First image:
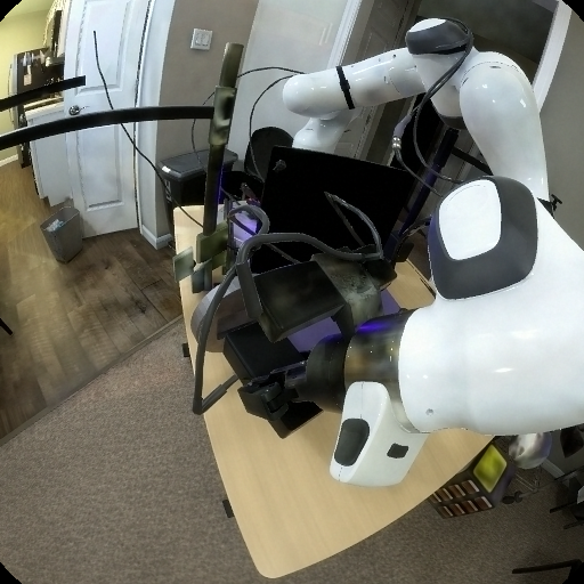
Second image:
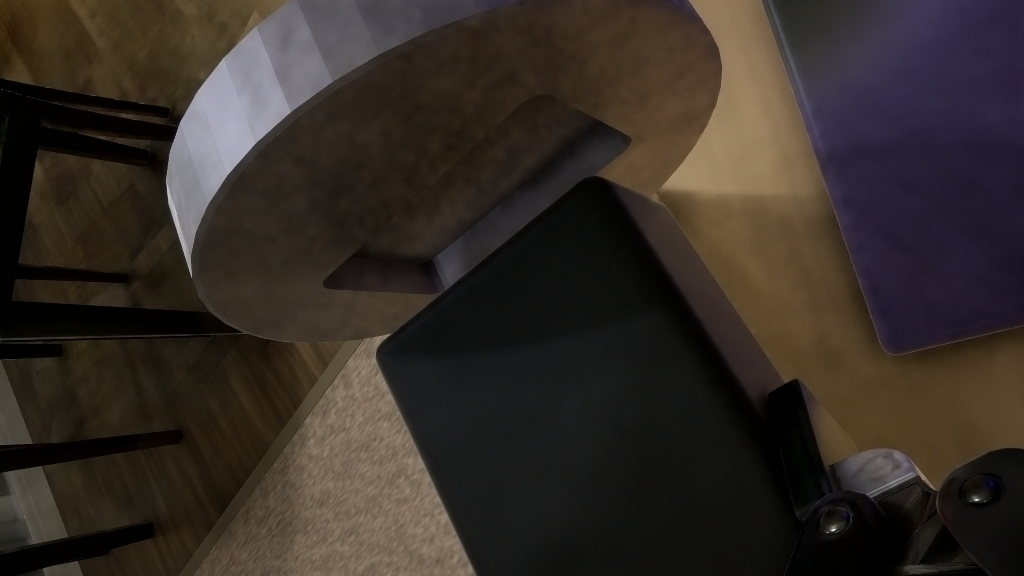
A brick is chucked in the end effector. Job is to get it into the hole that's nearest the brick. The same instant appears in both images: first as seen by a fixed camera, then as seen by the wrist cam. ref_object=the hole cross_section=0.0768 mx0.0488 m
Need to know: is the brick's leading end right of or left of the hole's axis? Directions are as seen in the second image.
Right

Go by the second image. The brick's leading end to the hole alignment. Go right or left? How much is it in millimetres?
2.3 mm left

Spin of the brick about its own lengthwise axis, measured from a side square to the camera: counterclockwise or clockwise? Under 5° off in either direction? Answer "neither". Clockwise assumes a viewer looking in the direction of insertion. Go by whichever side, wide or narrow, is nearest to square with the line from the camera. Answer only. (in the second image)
Counterclockwise

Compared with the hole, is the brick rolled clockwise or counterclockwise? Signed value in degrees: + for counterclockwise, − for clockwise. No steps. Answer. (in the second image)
-3

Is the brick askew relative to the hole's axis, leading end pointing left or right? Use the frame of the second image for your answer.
Left

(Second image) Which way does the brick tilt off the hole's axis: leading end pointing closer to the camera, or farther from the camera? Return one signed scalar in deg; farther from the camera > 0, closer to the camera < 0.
-1

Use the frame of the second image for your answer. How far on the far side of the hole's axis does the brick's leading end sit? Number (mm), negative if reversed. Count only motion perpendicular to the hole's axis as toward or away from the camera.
7.6

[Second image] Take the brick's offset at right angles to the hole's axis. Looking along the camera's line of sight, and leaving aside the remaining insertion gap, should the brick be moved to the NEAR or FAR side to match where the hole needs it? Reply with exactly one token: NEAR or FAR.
NEAR
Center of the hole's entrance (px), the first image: [242, 321]
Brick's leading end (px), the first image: [245, 333]
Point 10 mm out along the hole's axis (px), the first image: [245, 326]
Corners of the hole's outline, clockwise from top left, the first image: [217, 319], [268, 301], [262, 323], [216, 340]
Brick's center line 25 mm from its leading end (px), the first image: [255, 347]
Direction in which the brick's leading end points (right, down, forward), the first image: [-0.59, -0.68, 0.45]
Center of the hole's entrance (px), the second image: [478, 213]
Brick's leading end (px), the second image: [516, 270]
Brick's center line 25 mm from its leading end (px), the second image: [563, 354]
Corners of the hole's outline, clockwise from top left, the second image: [314, 288], [538, 88], [638, 140], [439, 295]
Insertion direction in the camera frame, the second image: [-0.41, -0.85, 0.33]
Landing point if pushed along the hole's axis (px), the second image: [491, 220]
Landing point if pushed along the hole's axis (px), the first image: [240, 325]

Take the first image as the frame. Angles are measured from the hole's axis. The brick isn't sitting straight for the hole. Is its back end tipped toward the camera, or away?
Away

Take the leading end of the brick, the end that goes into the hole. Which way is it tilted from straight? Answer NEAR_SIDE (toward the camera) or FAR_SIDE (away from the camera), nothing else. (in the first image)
NEAR_SIDE

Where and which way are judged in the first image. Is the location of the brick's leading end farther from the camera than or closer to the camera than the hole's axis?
Farther

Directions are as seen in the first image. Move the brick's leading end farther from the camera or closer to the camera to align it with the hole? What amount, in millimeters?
6.5 mm closer
